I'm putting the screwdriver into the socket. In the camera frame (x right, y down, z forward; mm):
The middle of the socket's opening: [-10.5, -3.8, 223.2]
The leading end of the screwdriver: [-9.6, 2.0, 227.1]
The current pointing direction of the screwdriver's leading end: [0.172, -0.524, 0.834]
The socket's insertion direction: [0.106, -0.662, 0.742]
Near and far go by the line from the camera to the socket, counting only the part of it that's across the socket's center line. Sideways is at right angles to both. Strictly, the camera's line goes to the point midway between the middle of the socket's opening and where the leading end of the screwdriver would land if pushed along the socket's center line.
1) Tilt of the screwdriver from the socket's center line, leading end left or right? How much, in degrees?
6 degrees right

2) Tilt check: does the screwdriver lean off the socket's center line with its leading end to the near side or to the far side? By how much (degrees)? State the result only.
9 degrees to the far side

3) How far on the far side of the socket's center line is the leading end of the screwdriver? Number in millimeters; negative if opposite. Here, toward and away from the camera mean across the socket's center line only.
+6.6

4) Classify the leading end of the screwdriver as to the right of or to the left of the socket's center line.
right
